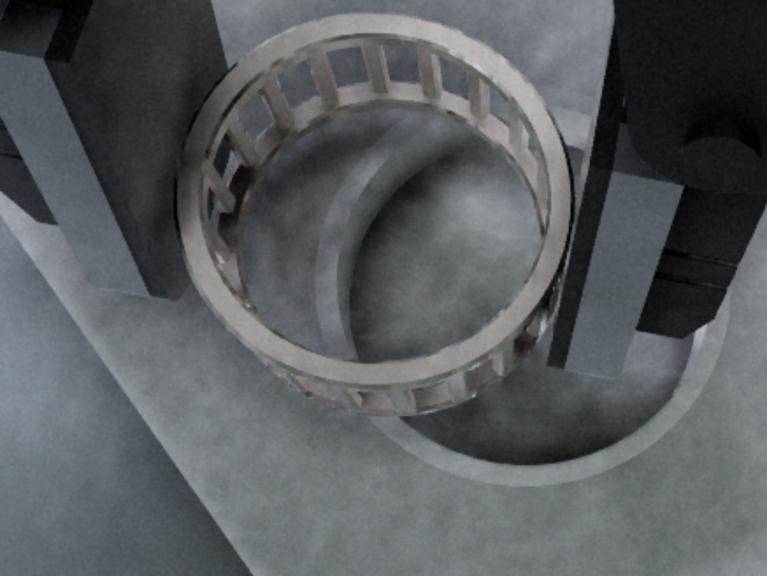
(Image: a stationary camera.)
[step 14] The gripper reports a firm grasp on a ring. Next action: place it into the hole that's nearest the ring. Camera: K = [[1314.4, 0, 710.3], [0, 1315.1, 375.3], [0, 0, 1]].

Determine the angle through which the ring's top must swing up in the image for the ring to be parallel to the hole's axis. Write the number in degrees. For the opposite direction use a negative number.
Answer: 0.2
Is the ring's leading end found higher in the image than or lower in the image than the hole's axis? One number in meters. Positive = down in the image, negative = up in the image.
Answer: -0.0017
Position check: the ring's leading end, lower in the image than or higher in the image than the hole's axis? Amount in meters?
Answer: 0.0017 m higher
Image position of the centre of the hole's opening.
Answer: [527, 280]
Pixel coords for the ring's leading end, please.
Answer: [395, 249]
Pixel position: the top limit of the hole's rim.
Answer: [532, 103]
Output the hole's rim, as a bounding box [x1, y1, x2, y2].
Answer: [337, 104, 710, 464]
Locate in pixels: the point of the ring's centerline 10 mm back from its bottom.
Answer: [386, 221]
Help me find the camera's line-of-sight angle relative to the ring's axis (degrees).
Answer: 15.3
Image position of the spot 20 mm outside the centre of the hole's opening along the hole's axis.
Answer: [531, 226]
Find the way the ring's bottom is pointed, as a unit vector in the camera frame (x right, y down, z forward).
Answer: [-0.16, 0.16, 0.97]
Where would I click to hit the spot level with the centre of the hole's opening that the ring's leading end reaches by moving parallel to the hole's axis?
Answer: [398, 259]
